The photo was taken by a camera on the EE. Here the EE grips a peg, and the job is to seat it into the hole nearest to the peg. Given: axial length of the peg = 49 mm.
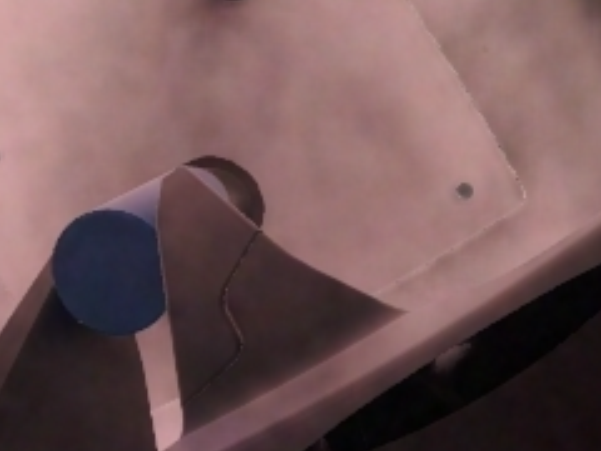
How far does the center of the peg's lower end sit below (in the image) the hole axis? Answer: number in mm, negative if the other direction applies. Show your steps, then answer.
Leading end at (190,207), hole at (212,209)
Gap along the axis ≈ 9.0 mm
Pushed straight in, it lands at (201,198)
Its miss has a component of 10.1 px up in the image
Scale that way ≈ 4.75 px/mm
Offset = 10.1 / 4.75 = 2.1 mm
=> -2.1
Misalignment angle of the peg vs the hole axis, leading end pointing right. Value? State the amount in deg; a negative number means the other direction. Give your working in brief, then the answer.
Leading end at (190,207)
30 mm back along its center line: (149,240)
If it were straight, that would be at (138,249)
The difference has a component of 11.9 px right
At about 6.34 px/mm, that's 11.9 / 6.34 = 1.9 mm
Its rear end leans asin(1.9 / 30) = 4° that way, so its leading end points left
=> -4
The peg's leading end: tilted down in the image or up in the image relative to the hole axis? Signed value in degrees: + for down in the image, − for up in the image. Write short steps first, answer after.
Leading end at (190,207)
30 mm back along its center line: (149,240)
If it were straight, that would be at (138,249)
The difference has a component of 9.2 px up in the image
At about 6.44 px/mm, that's 9.2 / 6.44 = 1.4 mm
Its rear end leans asin(1.4 / 30) = 3° that way, so its leading end points down in the image
=> 3
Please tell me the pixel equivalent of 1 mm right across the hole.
4.7
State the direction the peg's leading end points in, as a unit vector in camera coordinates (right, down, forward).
[0.20, -0.13, 0.97]
